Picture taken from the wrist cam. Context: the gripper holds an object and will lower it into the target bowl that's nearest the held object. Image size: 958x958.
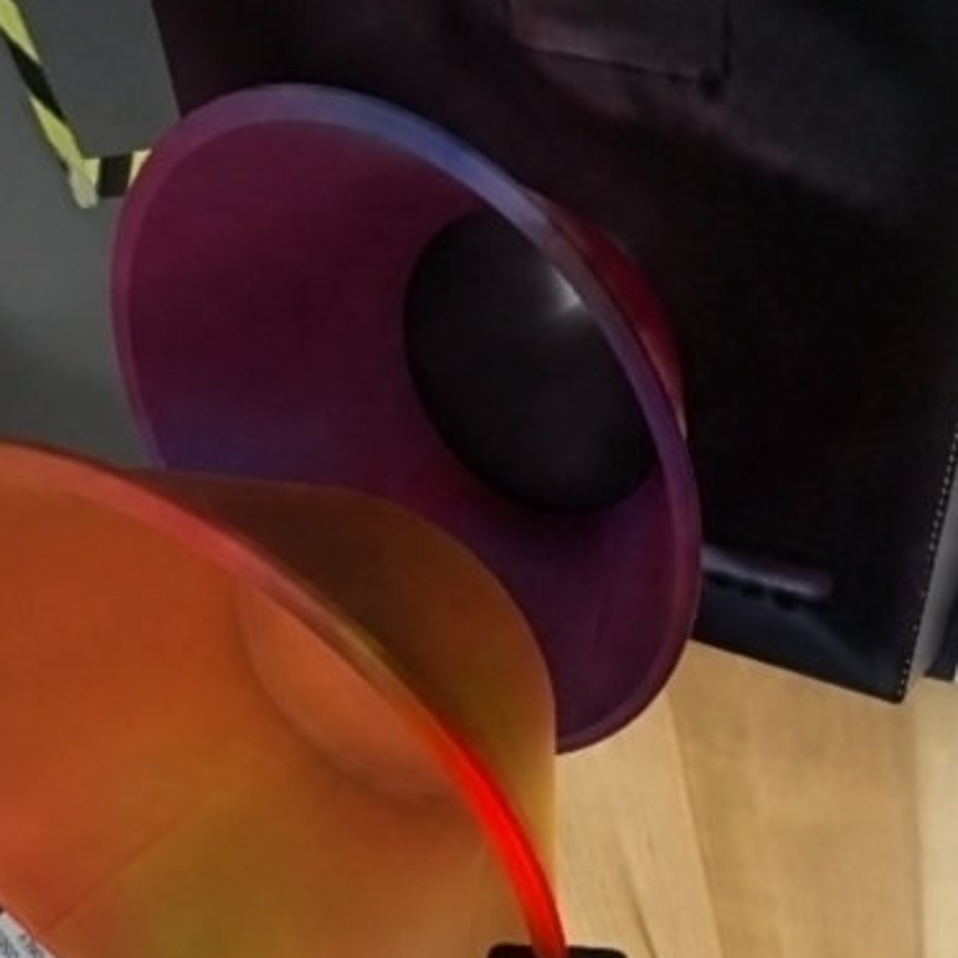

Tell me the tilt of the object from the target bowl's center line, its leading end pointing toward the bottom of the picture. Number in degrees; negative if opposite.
0.4
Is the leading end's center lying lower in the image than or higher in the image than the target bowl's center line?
lower
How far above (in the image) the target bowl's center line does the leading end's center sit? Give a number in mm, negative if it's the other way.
-21.6
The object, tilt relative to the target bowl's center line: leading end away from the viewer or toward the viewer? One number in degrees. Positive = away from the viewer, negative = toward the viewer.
4.8
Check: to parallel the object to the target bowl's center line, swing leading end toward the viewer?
yes
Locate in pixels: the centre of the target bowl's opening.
(389, 489)
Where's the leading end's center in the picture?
(395, 659)
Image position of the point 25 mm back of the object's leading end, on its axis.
(313, 741)
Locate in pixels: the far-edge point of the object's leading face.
(311, 728)
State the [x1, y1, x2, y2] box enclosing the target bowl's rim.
[127, 127, 670, 740]
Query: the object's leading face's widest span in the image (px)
375
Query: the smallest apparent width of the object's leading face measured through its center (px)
243
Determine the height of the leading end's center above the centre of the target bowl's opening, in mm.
22.7
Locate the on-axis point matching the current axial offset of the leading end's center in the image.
(312, 554)
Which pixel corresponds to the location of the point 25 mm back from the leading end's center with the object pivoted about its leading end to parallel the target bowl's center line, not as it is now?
(308, 746)
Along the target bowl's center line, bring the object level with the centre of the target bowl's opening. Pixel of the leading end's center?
(463, 590)
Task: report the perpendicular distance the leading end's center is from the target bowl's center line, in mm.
21.9
